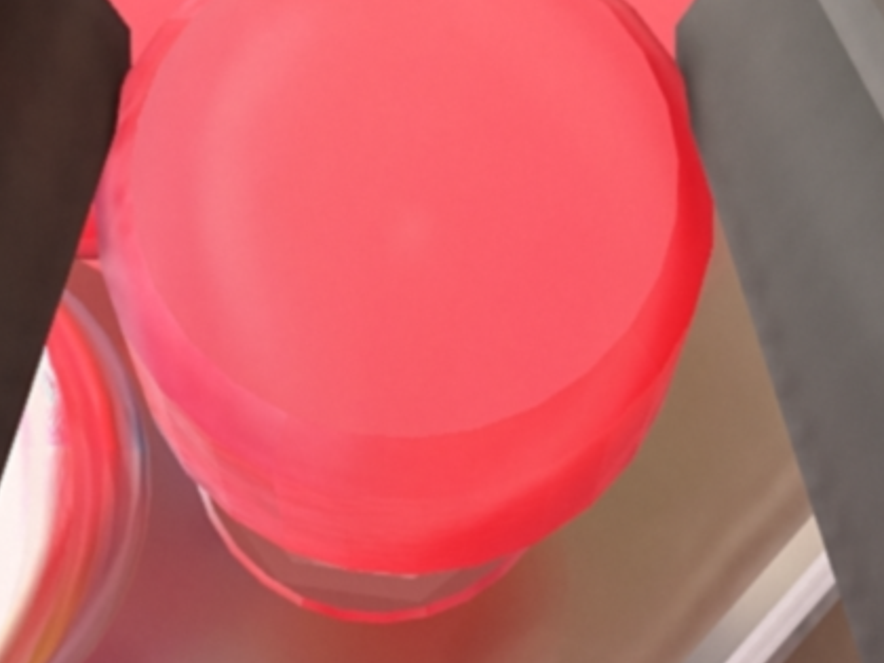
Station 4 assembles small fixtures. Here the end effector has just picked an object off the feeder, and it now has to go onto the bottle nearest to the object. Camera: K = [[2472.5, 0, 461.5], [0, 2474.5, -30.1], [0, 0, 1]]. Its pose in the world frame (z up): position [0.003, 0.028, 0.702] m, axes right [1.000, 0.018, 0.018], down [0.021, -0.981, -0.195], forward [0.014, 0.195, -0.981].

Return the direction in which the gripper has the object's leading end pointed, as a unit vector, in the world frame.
[0.00, -0.24, -0.97]

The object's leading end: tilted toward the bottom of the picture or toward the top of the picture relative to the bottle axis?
Down

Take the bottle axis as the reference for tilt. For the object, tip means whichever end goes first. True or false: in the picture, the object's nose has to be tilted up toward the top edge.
True

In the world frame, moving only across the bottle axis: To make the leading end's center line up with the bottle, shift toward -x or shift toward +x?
-x

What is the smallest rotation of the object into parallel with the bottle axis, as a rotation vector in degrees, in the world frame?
[14, 0, 0]

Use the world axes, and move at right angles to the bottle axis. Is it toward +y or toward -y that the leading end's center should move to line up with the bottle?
-y

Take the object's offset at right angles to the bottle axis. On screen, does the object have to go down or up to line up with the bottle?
Down

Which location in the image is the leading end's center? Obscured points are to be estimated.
(405, 299)

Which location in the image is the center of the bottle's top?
(373, 421)

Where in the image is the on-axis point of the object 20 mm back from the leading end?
(405, 163)

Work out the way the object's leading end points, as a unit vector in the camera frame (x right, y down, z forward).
[-0.02, 0.43, 0.90]

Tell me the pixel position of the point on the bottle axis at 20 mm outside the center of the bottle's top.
(367, 415)

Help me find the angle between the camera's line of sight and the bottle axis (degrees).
1.4°

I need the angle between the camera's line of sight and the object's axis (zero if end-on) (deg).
17.8°

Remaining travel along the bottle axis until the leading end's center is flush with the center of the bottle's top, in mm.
Can't tell exactly when looking along the axis: roughly 32 to 49 mm. A look from the side would help.

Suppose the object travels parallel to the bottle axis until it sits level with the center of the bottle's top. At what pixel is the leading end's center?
(408, 332)

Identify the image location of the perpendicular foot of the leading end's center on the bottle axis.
(362, 410)

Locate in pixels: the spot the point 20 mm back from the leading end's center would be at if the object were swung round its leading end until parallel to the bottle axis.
(403, 270)
